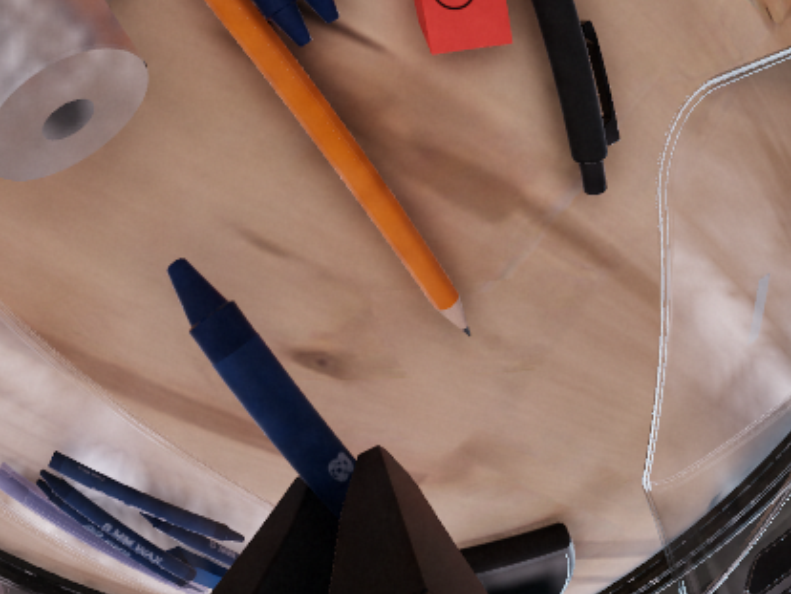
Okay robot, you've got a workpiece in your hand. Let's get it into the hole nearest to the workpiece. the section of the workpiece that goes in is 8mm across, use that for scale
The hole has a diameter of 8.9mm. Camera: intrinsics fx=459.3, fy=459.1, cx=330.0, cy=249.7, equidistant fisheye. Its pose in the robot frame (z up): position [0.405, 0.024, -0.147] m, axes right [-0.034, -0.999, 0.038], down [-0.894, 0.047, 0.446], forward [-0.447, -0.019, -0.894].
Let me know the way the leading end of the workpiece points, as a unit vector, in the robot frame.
[0.76, 0.54, -0.37]

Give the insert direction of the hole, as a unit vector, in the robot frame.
[0.74, 0.55, -0.38]

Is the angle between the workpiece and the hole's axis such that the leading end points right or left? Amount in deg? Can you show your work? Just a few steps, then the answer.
Leading end at [174, 262]
30 mm back along its center line: [296, 429]
If it were straight, that would be at [298, 429]
The difference has a component of 1.7 px left
At about 6.75 px/mm, that's 1.7 / 6.75 = 0.3 mm
Its rear end leans asin(0.3 / 30) = 1° that way, so its leading end points right
=> right, 1°

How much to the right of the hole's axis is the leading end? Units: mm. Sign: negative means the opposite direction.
2.2

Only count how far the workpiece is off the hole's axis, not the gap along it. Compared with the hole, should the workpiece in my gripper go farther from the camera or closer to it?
It should go closer to the camera.
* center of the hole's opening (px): [68, 120]
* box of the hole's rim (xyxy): [42, 99, 94, 140]
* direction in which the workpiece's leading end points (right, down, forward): [-0.58, -0.82, -0.02]
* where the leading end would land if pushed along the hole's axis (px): [87, 123]
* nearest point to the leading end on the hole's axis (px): [158, 267]
